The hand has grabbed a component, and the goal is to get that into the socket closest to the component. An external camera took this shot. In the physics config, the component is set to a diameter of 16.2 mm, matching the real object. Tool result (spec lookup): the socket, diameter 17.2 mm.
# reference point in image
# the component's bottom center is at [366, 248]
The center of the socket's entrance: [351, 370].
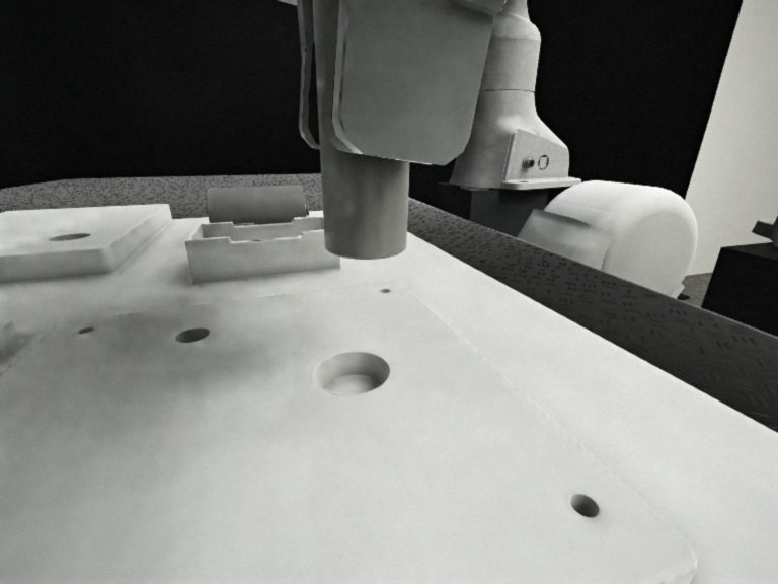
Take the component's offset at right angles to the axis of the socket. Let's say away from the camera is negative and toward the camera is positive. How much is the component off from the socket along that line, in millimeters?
+1 mm
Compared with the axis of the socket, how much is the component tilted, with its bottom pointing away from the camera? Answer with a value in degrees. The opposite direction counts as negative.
1
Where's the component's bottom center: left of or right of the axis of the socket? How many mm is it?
right, 4 mm
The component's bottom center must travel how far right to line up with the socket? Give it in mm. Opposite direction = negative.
-4
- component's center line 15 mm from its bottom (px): [365, 169]
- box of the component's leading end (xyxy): [325, 238, 406, 260]
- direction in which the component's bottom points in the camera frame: [-0.02, 0.93, 0.38]
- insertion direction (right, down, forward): [0.00, 0.93, 0.37]
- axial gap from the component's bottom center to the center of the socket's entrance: 29 mm
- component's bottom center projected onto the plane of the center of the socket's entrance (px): [369, 373]
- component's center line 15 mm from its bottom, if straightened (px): [363, 169]
